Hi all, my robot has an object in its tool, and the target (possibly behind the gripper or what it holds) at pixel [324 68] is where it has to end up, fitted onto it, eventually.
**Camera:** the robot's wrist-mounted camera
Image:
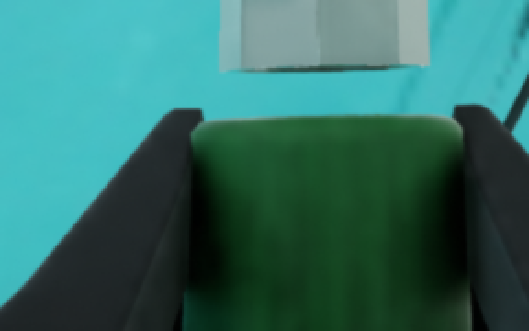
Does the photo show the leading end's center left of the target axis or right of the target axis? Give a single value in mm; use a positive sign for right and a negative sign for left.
0
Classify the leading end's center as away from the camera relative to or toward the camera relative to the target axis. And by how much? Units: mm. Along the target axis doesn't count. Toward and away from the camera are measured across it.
Hard to tell from this view: probably between 12 mm toward and 8 mm away. I'd look again from closer, or from another side.
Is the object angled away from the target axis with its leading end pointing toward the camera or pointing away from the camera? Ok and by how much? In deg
away, 2°
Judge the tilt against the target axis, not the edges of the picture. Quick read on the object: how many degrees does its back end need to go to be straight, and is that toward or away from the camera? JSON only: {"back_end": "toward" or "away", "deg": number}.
{"back_end": "away", "deg": 2}
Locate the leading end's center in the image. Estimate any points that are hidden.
(327, 118)
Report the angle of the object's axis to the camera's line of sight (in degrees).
89°
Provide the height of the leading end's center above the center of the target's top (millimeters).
4 mm
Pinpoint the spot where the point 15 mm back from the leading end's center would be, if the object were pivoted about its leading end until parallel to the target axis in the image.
(329, 312)
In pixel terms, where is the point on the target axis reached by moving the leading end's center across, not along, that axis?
(324, 118)
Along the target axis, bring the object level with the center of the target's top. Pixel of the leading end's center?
(326, 68)
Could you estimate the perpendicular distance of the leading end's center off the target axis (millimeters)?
2 mm
